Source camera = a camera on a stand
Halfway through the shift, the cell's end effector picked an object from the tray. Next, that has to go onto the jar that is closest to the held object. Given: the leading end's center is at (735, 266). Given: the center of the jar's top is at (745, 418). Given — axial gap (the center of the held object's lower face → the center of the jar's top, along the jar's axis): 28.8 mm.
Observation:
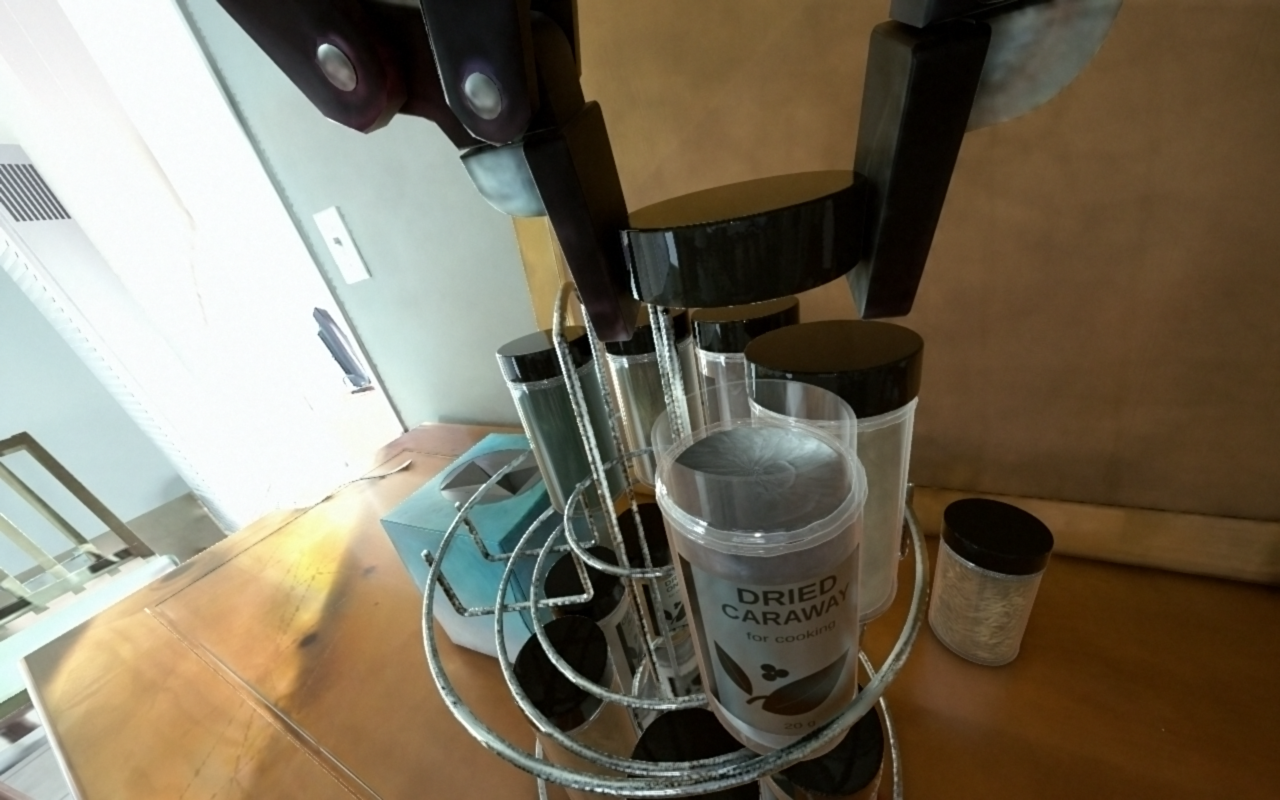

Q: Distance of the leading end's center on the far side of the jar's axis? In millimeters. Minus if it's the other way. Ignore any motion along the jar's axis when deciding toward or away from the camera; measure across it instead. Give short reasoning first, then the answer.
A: Leading end at (735, 266), jar at (745, 418)
Gap along the axis ≈ 28.8 mm
Pushed straight on, it lands at (747, 394)
Its miss has a component of 23.9 px farther from the camera
Scale that way ≈ 2.12 px/mm
Offset = 23.9 / 2.12 = 11.3 mm
Answer: 11.3
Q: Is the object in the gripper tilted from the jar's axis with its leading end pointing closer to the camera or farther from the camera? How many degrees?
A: 8 degrees farther
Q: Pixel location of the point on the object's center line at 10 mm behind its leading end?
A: (731, 211)
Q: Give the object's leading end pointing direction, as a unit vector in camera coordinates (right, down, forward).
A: [0.20, 0.82, 0.53]
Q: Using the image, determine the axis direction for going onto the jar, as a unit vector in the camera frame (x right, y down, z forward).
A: [0.20, 0.89, 0.41]
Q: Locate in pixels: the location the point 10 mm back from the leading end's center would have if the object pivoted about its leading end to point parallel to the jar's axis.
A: (729, 211)
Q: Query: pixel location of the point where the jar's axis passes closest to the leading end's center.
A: (731, 276)
